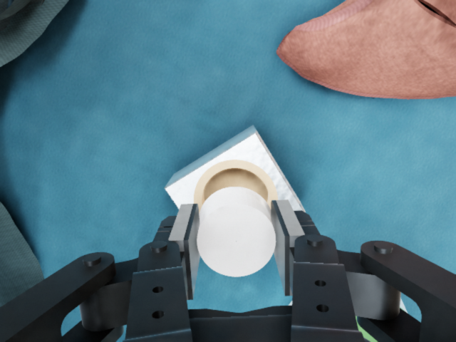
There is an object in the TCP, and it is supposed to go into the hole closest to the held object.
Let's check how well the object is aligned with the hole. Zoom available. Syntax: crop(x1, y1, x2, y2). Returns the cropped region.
crop(150, 130, 300, 280)
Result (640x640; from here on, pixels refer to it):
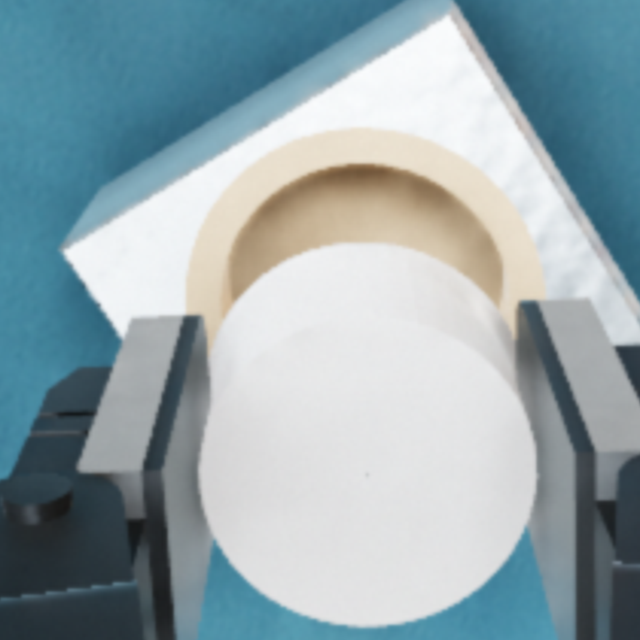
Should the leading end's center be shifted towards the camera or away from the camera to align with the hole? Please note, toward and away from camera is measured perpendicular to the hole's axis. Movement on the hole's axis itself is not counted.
towards
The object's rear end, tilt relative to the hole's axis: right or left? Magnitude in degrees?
1 degree right
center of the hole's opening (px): [365, 305]
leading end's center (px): [365, 398]
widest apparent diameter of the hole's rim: 291 px
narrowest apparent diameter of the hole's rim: 276 px
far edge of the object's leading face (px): [362, 547]
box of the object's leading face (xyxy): [205, 242, 526, 546]
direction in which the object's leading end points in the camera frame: [0.01, -0.24, 0.97]
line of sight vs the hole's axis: 18 degrees
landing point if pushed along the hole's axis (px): [367, 321]
